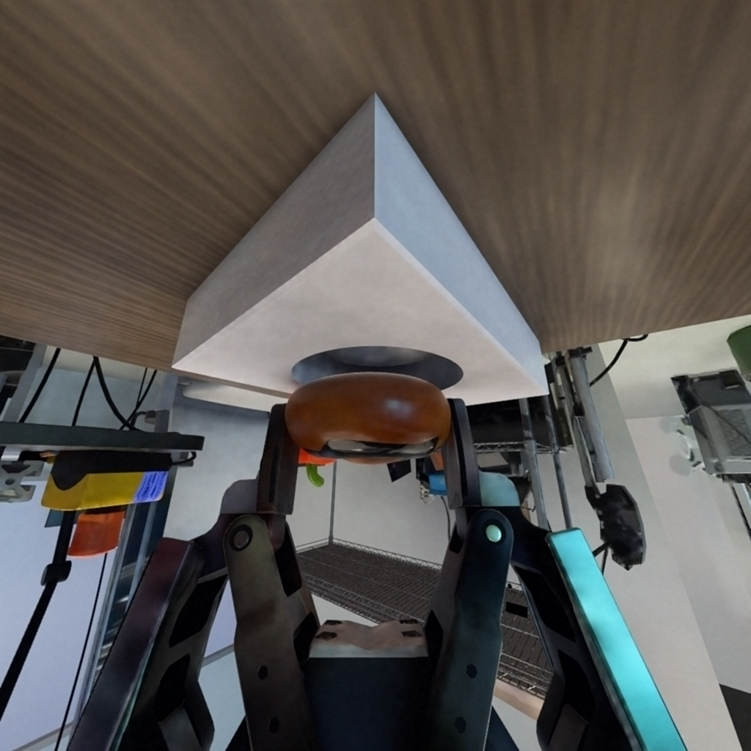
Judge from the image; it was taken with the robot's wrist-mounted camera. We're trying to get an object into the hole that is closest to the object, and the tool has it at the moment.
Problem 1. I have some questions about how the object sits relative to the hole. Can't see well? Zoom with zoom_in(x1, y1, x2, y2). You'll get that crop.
zoom_in(160, 180, 540, 560)
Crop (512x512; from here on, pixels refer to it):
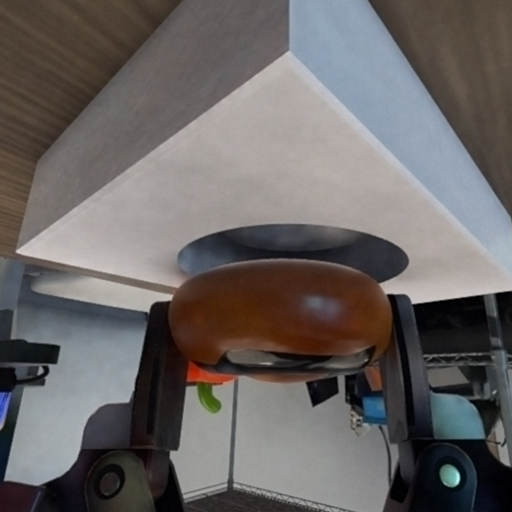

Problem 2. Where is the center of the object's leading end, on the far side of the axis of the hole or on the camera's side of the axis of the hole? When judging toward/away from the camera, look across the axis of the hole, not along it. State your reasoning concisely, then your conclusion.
Leading end at (280, 281), hole at (292, 269)
Gap along the axis ≈ 2.2 mm
Pushed straight in, it lands at (280, 274)
Its miss has a component of 5.2 px away from the camera
Scale that way ≈ 0.95 px/mm
Offset = 5.2 / 0.95 = 5.5 mm
Answer: Far side

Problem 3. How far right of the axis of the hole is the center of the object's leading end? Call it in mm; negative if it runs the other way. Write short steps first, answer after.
Leading end at (280, 281), hole at (292, 269)
Gap along the axis ≈ 2.2 mm
Pushed straight in, it lands at (280, 274)
Its miss has a component of 12.5 px left
Scale that way ≈ 3.34 px/mm
Offset = 12.5 / 3.34 = 3.7 mm
Answer: -3.7

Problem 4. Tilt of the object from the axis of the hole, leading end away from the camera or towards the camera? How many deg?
1° towards

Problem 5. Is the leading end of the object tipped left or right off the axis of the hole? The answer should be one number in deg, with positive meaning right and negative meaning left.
-2

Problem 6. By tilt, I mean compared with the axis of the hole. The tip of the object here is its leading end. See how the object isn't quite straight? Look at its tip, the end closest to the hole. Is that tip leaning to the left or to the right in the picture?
Left
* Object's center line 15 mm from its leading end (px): (281, 331)
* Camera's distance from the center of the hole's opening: 10.7 cm
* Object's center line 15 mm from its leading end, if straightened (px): (279, 331)
